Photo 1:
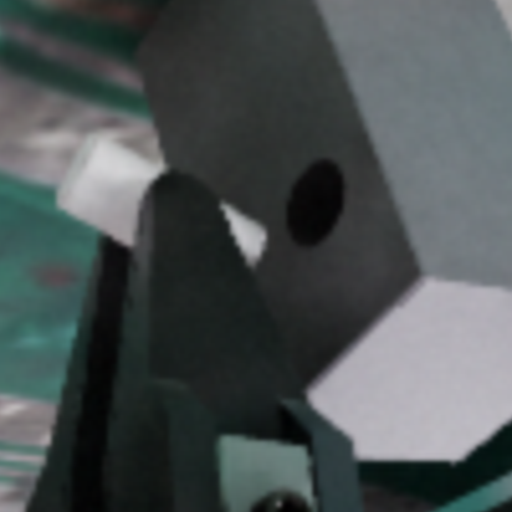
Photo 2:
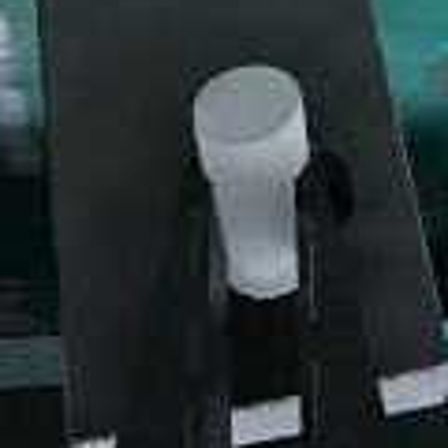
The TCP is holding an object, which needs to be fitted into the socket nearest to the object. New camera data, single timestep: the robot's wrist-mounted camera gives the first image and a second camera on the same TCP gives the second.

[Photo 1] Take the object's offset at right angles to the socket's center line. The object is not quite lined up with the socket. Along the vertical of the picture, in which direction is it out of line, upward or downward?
Downward

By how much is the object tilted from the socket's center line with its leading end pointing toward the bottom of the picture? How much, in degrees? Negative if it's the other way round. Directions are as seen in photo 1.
18

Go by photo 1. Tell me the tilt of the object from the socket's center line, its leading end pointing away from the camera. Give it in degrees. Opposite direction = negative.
-17

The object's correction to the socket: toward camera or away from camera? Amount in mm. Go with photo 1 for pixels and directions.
Away from camera, 2.6 mm.

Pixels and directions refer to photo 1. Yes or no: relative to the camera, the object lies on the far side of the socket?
No

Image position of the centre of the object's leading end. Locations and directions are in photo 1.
[244, 263]

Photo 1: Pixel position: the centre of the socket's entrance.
[315, 203]

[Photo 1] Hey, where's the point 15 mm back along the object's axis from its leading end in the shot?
[128, 202]

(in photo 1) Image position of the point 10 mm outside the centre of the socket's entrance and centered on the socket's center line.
[245, 190]

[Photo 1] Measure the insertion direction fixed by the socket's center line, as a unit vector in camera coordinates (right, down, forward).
[0.84, 0.12, 0.53]

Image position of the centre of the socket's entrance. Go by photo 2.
[299, 193]

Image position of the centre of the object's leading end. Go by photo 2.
[271, 258]

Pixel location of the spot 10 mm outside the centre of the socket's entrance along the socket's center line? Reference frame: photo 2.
[292, 169]

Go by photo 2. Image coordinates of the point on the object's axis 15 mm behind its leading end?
[246, 156]

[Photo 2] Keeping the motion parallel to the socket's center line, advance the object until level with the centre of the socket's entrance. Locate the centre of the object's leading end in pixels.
[280, 277]

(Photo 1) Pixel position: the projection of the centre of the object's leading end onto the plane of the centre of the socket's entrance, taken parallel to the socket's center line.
[317, 273]

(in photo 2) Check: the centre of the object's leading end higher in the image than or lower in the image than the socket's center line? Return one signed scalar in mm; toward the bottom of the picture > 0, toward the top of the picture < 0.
8.3
